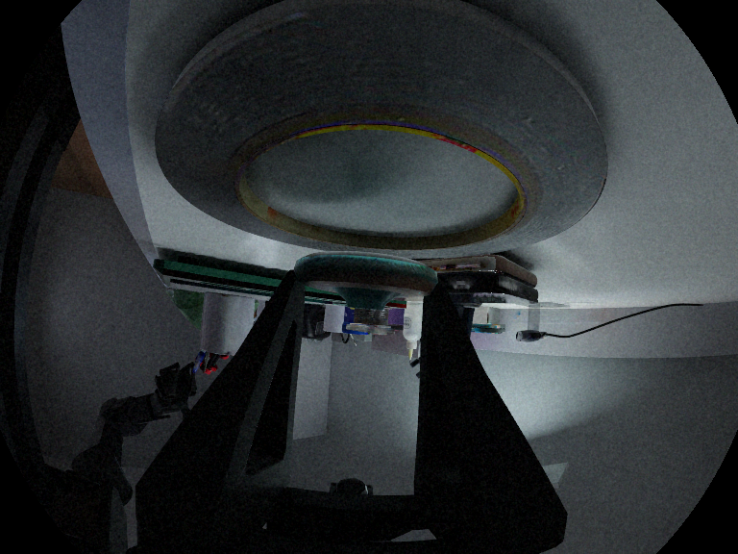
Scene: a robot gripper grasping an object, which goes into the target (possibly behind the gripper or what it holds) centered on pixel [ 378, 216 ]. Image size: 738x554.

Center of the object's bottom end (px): x=366, y=263
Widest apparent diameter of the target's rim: 282 px
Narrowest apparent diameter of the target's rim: 117 px
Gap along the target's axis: 12.7 mm
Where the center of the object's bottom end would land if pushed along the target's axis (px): x=370, y=224
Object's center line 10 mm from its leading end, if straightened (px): x=364, y=296

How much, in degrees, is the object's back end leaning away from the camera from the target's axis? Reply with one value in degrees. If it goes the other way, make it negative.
0

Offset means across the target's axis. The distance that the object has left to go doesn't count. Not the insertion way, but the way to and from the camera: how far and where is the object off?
8.5 mm too far from the camera

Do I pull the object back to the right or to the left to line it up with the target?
right

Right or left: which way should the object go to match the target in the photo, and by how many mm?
Right, 2.5 mm
